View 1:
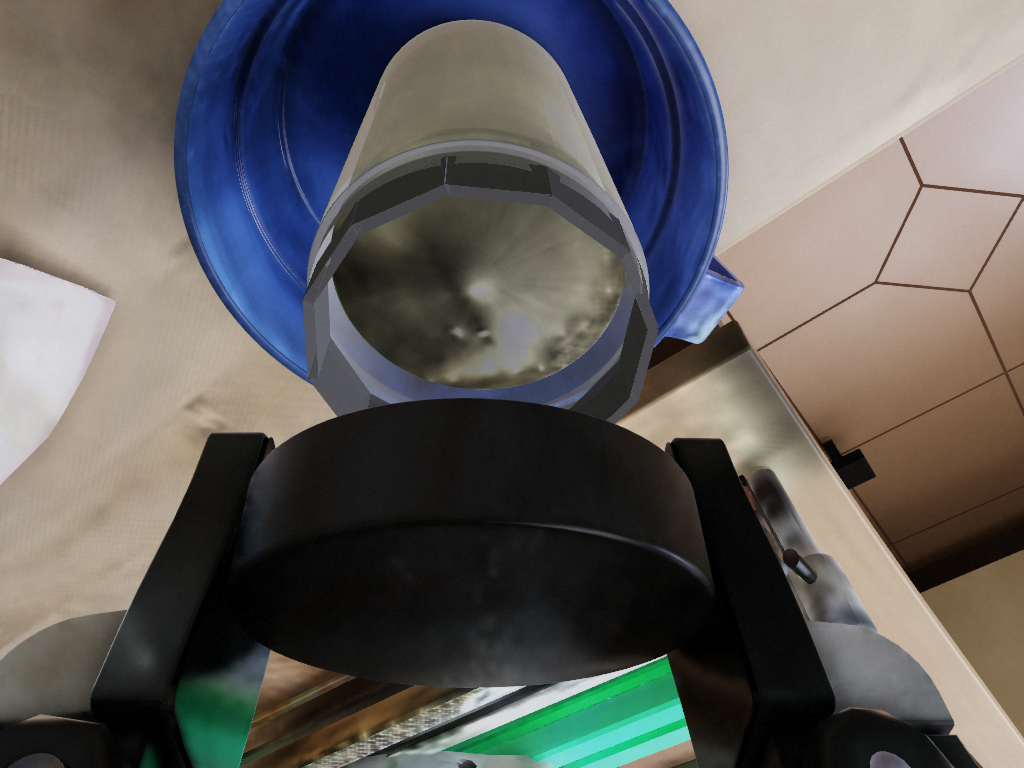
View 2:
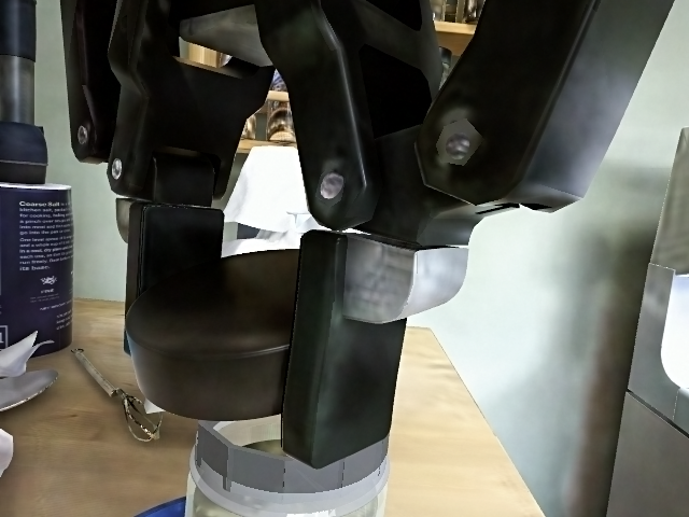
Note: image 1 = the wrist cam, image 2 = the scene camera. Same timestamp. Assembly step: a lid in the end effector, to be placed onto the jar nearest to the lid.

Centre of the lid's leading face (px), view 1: [475, 519]
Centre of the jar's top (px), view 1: [480, 353]
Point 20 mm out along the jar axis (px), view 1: [480, 458]
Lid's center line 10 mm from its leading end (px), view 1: [475, 600]
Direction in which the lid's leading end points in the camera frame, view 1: [-0.03, -0.79, 0.61]
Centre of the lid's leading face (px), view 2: [261, 344]
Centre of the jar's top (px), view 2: [296, 406]
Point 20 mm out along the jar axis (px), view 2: [302, 326]
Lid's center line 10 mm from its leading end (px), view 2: [255, 302]
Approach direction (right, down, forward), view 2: [-0.09, 0.99, 0.15]
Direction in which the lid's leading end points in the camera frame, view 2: [0.07, 0.94, 0.34]
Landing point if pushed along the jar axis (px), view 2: [256, 421]
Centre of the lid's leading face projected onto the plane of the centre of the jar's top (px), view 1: [476, 423]
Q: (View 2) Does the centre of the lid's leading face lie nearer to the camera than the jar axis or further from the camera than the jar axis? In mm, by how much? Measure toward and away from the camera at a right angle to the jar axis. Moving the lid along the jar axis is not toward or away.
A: Nearer, 7.9 mm
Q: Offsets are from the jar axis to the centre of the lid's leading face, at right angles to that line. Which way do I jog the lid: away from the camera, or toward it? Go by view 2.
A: away
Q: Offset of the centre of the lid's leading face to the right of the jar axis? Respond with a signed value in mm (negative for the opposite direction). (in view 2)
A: -8.9
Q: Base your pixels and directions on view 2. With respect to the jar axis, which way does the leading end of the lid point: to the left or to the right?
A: Right
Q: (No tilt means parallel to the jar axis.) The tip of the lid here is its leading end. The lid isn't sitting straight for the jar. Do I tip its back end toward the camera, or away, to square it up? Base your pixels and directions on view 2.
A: Away
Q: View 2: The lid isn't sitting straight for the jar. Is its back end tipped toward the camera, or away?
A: Toward
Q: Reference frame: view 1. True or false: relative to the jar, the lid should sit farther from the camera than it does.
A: False
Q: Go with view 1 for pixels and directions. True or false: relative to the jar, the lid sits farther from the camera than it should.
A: True
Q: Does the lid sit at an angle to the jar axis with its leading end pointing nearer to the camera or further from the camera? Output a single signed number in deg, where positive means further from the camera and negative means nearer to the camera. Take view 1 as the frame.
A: -14.9
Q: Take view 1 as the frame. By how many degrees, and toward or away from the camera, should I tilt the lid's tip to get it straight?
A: 14.9 degrees, away from the camera.
